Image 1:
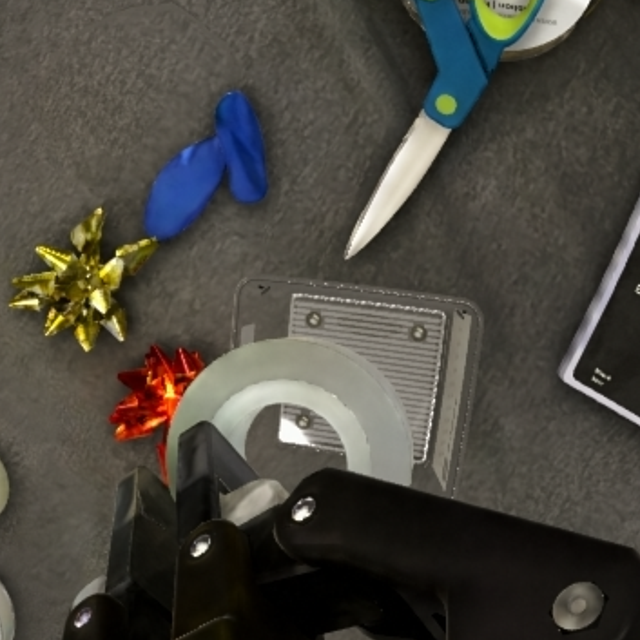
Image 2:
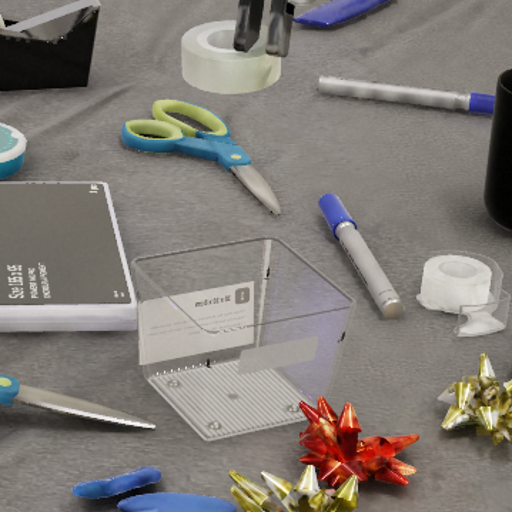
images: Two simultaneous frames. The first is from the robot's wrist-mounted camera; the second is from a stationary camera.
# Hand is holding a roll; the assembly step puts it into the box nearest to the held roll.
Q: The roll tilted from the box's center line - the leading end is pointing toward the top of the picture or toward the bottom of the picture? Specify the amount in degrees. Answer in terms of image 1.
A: Down, 5.6 deg
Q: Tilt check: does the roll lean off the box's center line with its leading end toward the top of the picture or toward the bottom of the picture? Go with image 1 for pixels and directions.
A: Down
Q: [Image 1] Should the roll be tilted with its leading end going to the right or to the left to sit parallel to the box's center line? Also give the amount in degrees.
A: Left, 1.0 deg
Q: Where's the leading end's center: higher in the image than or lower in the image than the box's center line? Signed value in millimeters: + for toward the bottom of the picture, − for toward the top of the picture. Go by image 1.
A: -18
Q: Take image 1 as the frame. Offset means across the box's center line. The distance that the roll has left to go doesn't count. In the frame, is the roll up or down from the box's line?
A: It's up from the line in the frame.
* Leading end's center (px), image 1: (299, 451)
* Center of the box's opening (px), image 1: (345, 410)
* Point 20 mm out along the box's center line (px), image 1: (340, 422)
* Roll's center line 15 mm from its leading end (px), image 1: (288, 463)
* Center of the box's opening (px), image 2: (242, 281)
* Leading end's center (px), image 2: (231, 73)
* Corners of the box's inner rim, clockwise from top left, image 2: (130, 259), (273, 235), (357, 304), (207, 332)
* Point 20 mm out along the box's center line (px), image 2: (245, 250)
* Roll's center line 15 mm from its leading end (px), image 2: (231, 47)
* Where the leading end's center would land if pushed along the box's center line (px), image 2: (215, 287)
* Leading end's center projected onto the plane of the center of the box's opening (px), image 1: (349, 366)
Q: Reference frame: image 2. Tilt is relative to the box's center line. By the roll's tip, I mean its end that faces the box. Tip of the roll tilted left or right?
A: Right
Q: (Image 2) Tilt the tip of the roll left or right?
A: Left
